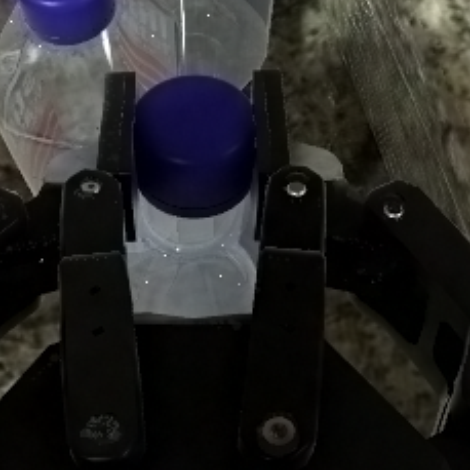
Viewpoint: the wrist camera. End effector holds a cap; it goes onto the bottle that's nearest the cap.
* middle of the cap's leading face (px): (195, 170)
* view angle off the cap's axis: 39 degrees
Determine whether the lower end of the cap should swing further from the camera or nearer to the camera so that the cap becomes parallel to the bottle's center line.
further
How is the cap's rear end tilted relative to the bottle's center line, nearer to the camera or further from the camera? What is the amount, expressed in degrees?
further, 16 degrees
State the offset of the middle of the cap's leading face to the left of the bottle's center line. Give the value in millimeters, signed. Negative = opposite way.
-2
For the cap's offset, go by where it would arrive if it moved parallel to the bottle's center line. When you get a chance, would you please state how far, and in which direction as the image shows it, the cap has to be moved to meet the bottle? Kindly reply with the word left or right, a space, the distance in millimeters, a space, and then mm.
left 2 mm
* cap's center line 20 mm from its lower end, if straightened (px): (194, 135)
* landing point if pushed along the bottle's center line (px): (195, 180)
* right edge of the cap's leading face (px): (255, 168)
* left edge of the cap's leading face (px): (134, 172)
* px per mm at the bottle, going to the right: 4.0
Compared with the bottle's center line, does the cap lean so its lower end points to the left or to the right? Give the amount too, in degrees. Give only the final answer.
0 degrees
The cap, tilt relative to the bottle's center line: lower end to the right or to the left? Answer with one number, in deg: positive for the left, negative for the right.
0
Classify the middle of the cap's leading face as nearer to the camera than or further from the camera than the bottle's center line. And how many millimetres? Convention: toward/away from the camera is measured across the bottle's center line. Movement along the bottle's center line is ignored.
nearer, 1 mm
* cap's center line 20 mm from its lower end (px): (193, 114)
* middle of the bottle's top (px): (188, 178)
